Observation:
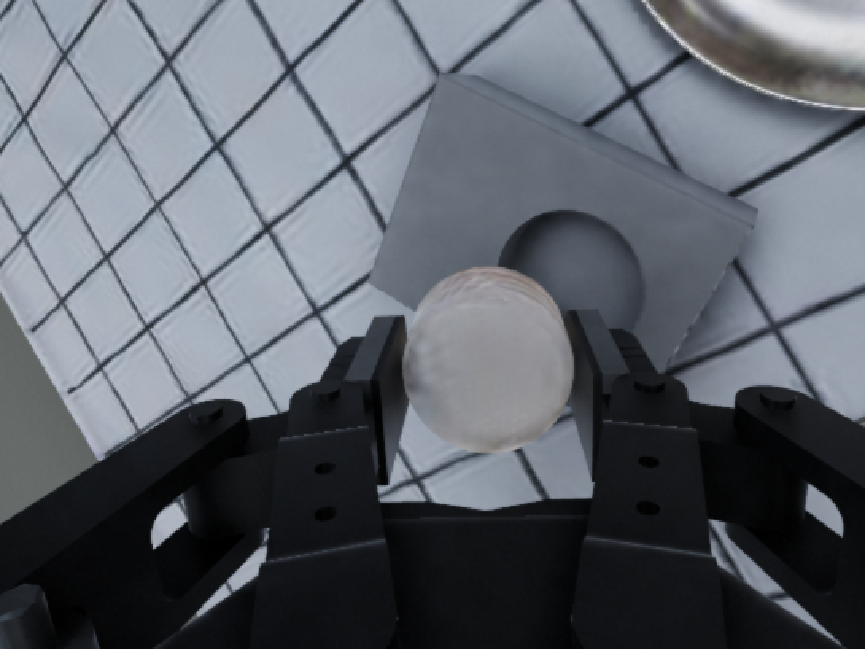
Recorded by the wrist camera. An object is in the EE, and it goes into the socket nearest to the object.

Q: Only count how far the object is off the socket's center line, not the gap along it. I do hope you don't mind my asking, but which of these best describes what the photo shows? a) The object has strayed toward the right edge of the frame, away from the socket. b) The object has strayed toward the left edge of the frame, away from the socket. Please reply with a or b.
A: b

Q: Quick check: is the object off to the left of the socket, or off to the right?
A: It's off to the left.

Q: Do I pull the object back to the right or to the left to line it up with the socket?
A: right

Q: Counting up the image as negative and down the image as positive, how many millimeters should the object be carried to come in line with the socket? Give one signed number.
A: -6.8 mm

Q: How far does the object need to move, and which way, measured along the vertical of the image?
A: 6.8 mm toward the top

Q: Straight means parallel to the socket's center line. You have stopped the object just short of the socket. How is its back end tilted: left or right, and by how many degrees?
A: Right, 24°

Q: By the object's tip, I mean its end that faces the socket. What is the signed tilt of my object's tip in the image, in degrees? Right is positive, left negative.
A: -24°

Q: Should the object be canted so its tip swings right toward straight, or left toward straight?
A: Right
